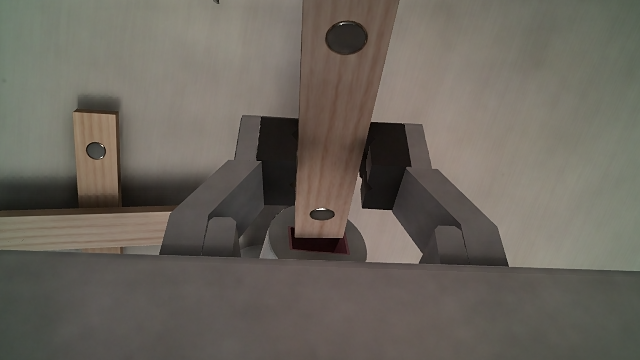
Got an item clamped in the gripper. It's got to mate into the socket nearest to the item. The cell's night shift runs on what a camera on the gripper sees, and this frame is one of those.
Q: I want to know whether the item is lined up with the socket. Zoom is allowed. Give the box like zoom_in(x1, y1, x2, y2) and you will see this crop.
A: zoom_in(240, 70, 450, 280)
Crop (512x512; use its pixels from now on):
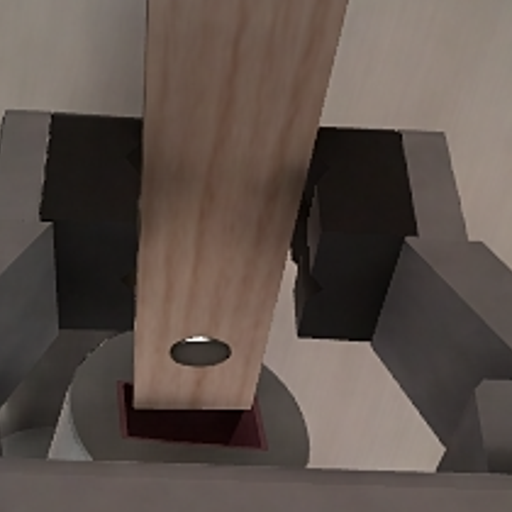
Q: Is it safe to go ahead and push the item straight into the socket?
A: Not yet. Swing the item's tail end 7 degrees right and 19 degrees to the far side, pivoting on its leading end. Twist it 3 degrees counterclockwise, as seen from its tail end. Move the item 1.6 mm right. Then guide it straight in.
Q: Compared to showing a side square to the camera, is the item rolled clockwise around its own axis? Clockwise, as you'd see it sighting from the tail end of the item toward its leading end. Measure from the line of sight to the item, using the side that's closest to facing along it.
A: No
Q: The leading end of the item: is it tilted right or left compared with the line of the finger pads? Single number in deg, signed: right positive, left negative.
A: 0
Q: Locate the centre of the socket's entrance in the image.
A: [192, 415]
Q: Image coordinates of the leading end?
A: [191, 388]
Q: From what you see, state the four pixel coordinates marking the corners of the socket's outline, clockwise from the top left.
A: [122, 383], [251, 396], [262, 448], [127, 437]
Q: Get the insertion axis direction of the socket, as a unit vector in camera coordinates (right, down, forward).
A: [-0.27, 0.73, 0.62]
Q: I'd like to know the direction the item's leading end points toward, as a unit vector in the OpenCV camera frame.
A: [-0.06, 0.55, 0.83]
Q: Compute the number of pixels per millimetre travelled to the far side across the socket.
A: 4.7
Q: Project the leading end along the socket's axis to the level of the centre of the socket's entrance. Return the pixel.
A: [181, 413]
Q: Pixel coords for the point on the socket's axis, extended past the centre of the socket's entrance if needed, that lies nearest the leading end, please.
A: [202, 390]
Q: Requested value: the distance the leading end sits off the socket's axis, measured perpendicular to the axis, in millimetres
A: 1.7
